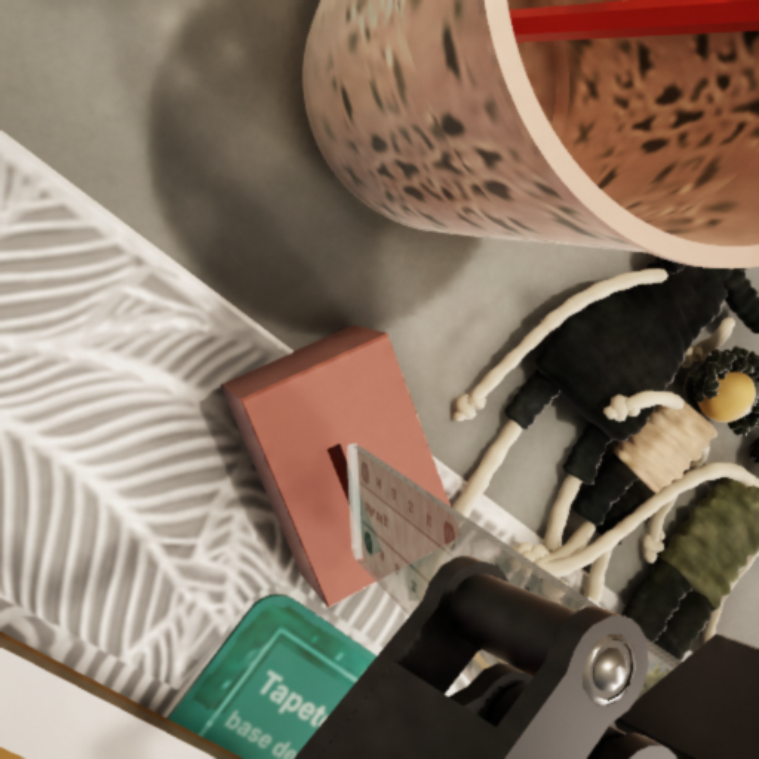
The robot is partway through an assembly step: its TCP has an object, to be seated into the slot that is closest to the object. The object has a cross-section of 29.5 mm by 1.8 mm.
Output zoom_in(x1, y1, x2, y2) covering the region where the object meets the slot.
zoom_in(270, 400, 480, 610)
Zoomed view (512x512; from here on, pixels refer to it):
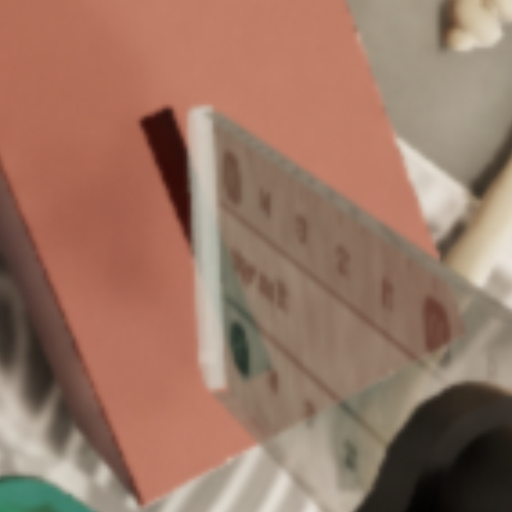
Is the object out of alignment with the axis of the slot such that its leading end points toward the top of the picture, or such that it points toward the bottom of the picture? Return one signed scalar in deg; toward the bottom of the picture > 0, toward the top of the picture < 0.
0
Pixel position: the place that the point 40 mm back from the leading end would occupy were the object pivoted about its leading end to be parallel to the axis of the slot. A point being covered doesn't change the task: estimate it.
[352, 362]
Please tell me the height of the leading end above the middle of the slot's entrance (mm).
3 mm
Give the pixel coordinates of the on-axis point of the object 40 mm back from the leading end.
[341, 364]
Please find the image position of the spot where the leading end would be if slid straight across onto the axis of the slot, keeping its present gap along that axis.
[215, 253]
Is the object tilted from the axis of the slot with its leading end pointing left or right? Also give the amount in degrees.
Right, 1°
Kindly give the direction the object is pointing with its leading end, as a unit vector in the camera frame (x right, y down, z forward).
[-0.33, -0.14, 0.93]
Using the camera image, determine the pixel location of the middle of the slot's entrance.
[207, 246]
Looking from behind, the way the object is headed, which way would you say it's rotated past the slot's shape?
Clockwise.
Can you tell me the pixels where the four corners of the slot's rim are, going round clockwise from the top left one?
[138, 120], [170, 105], [273, 367], [243, 383]
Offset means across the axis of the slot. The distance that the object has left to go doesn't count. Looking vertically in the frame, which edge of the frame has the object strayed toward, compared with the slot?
The top edge
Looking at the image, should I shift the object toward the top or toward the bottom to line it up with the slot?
Shift it toward the bottom of the image.
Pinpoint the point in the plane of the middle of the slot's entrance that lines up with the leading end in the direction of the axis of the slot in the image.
[193, 235]
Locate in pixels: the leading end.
[201, 242]
